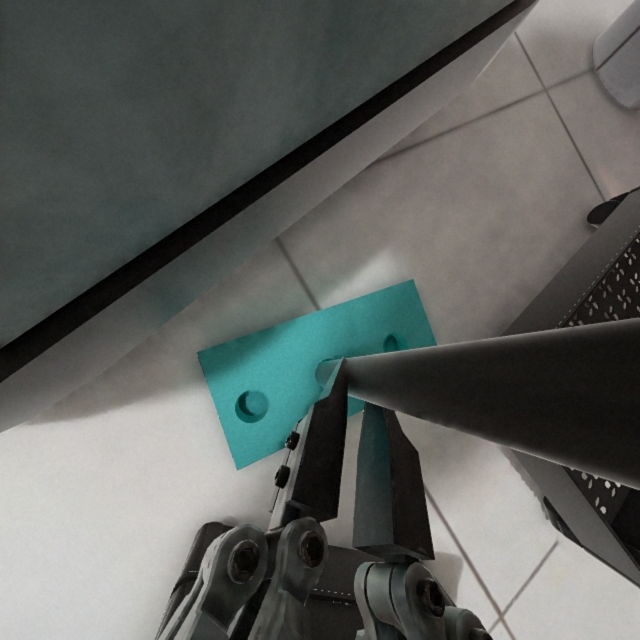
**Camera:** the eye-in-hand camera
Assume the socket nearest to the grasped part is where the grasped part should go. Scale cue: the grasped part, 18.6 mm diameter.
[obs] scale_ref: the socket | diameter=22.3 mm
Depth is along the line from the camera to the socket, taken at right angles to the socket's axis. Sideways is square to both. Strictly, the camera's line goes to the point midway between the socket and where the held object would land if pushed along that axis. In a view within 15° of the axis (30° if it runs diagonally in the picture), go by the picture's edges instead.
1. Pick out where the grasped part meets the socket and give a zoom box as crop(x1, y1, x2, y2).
crop(280, 350, 380, 450)
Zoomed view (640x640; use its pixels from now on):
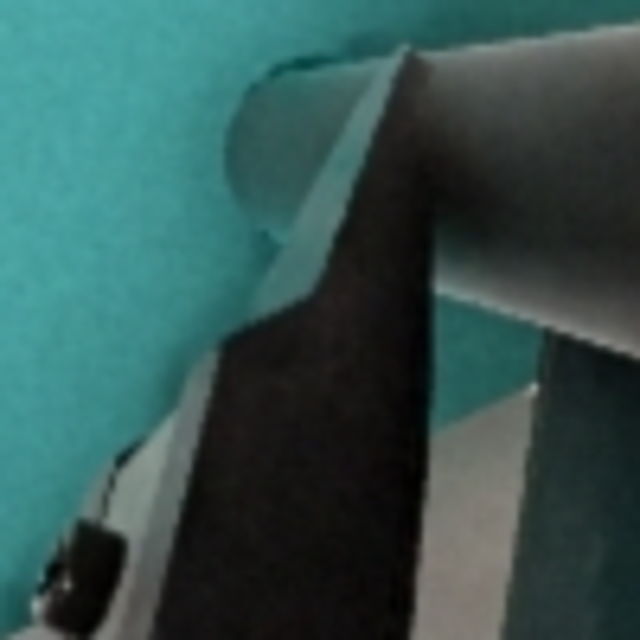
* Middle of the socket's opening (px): [319, 152]
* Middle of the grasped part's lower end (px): [304, 156]
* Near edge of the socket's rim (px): [238, 102]
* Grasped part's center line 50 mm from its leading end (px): [474, 170]
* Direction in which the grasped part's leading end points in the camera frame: [-0.23, 0.22, 0.95]
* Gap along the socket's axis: 5.3 mm
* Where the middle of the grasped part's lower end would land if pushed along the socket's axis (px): [293, 149]
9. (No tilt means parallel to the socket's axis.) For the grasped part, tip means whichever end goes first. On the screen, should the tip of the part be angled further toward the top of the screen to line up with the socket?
Yes
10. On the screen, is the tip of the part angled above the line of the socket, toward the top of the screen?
No
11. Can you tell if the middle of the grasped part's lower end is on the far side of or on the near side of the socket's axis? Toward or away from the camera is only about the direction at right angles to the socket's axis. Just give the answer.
Near side
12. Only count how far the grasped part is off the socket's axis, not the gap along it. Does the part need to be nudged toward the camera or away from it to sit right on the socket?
Away from it
